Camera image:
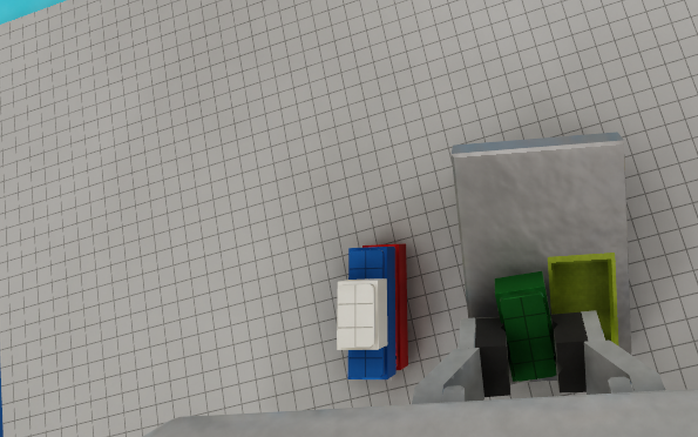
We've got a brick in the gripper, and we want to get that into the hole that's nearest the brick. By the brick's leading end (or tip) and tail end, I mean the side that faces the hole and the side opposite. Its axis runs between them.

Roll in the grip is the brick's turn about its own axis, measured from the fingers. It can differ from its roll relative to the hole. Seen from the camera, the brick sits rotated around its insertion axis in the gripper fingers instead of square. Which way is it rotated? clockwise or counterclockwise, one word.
counterclockwise
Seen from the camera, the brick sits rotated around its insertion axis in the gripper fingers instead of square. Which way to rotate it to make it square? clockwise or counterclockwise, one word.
clockwise
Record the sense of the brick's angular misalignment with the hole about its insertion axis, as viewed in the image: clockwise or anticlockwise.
anticlockwise
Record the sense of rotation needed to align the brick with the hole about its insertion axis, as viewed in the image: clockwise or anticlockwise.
clockwise
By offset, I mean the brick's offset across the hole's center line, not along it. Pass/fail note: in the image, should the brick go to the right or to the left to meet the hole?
To the right
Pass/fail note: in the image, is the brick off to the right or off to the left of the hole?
Off to the left
